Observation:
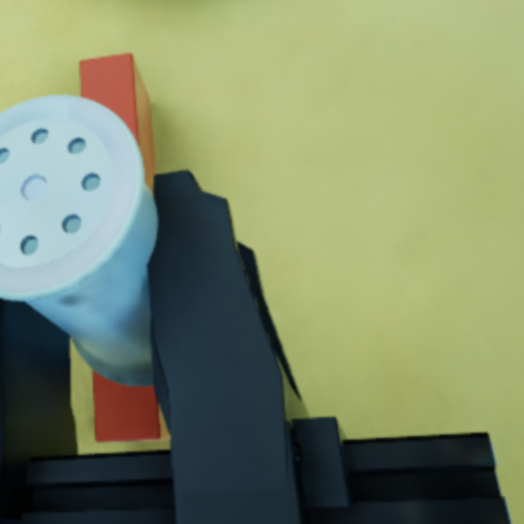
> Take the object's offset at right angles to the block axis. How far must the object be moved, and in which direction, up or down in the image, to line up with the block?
20.3 mm up
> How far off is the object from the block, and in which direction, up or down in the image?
20.3 mm down
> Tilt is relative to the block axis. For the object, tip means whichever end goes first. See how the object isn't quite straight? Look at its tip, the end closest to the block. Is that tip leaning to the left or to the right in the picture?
Right
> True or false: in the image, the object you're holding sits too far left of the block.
False
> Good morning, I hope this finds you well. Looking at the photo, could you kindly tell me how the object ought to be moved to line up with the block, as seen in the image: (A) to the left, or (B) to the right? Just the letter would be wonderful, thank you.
A
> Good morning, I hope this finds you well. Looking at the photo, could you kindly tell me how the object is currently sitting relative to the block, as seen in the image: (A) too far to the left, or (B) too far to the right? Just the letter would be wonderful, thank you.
B
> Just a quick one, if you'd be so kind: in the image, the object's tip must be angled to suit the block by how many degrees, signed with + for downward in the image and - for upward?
-9°
